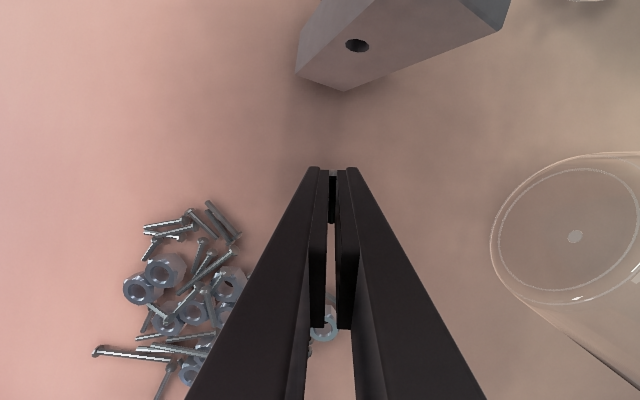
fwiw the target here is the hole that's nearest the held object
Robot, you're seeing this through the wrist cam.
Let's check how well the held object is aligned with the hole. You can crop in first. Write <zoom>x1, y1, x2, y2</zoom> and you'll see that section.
<zoom>190, 30, 490, 330</zoom>
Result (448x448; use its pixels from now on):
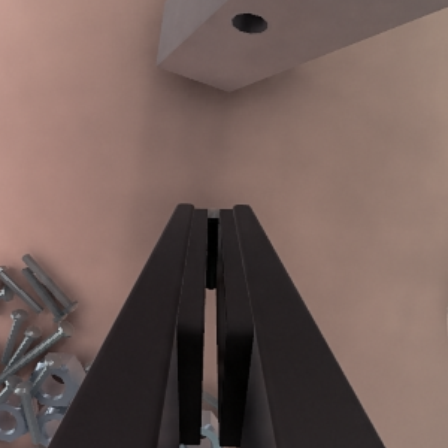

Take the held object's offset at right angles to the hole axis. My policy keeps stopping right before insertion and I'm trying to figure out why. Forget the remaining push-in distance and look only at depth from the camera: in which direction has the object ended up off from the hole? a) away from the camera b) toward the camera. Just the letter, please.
a

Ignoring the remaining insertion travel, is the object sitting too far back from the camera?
Yes.

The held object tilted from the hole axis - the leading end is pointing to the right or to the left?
left

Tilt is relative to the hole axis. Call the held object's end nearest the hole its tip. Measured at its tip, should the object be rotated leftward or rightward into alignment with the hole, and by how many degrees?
Rightward, 9°

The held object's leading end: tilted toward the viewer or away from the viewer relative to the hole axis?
toward

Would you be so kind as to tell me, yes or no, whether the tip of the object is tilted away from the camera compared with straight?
No

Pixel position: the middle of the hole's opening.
(249, 24)

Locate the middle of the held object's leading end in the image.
(213, 208)

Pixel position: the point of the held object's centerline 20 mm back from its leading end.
(210, 287)

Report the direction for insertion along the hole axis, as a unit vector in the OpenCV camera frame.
[0.18, -0.96, -0.22]

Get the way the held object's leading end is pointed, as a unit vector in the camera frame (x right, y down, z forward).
[0.01, -0.92, -0.39]

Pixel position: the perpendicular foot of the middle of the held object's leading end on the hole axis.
(213, 209)

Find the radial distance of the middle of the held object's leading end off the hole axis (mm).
4.1 mm
